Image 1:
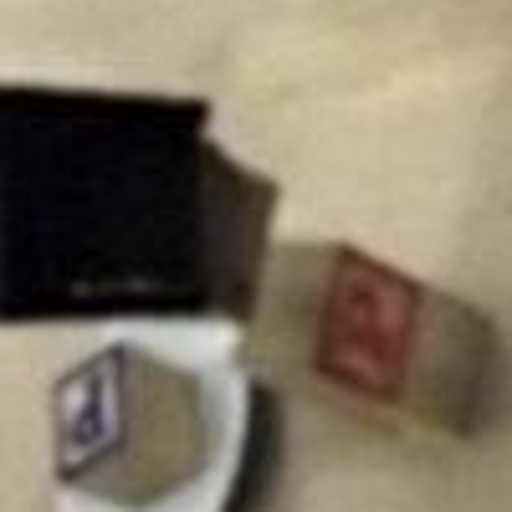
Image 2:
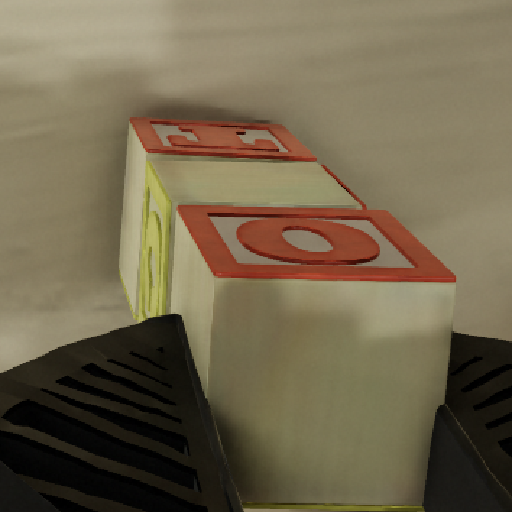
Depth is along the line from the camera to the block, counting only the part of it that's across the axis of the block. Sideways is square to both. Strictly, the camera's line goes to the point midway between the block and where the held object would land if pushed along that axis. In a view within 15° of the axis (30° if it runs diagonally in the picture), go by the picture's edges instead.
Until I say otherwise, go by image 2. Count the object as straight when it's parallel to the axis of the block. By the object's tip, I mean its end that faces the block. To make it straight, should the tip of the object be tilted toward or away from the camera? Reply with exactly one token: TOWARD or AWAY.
AWAY

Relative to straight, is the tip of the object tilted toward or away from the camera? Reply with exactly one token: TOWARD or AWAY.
TOWARD

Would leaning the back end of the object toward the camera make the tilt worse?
No

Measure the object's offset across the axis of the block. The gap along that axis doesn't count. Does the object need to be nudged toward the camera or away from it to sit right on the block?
Away from it

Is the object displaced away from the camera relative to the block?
No

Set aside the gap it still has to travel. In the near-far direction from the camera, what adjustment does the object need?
Move it farther from the camera.
